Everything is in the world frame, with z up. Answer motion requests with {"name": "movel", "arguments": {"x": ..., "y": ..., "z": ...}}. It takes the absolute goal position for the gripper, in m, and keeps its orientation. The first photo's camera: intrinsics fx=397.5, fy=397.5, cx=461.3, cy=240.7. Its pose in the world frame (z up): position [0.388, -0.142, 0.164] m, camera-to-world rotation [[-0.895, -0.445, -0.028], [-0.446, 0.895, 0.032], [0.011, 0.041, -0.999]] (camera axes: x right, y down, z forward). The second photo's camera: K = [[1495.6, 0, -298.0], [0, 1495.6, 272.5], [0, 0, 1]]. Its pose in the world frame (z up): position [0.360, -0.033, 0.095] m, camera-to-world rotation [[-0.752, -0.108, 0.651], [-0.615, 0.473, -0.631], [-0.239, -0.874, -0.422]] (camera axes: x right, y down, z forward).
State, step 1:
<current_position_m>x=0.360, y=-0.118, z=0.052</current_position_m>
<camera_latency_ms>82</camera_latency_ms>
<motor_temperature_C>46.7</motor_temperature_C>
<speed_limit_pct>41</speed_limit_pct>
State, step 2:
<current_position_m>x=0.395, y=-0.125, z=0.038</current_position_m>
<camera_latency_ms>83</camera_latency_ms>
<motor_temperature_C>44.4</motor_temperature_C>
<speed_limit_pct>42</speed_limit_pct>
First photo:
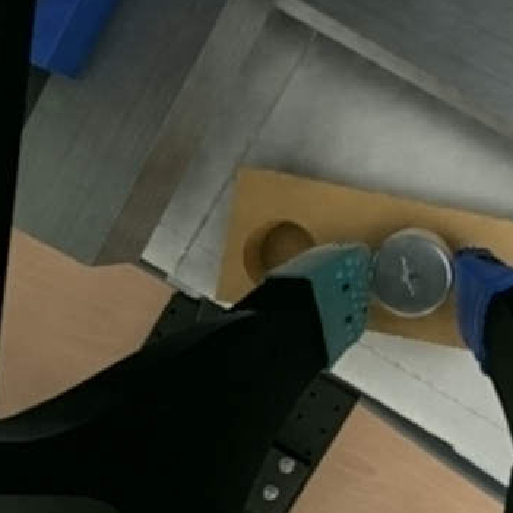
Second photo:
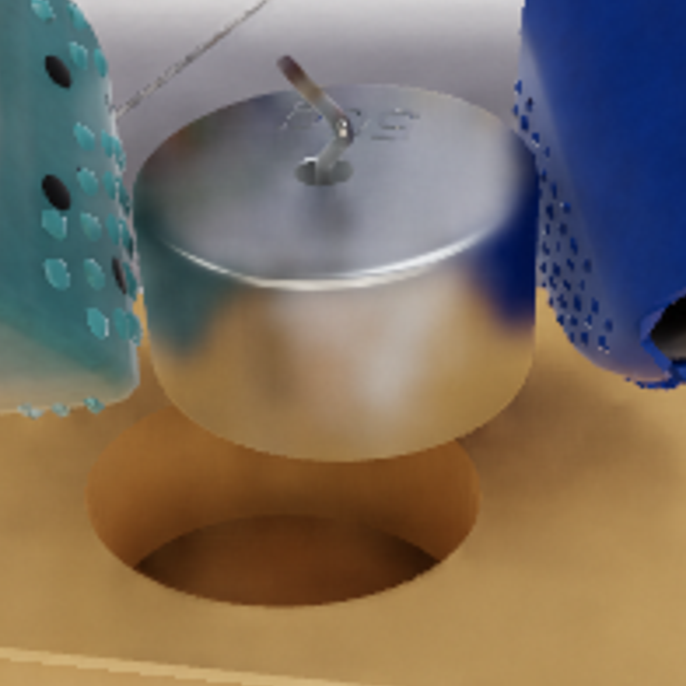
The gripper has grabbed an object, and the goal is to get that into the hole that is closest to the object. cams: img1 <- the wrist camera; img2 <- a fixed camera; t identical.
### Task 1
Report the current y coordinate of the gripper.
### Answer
-0.125 m
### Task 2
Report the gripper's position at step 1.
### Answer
x=0.360, y=-0.118, z=0.052
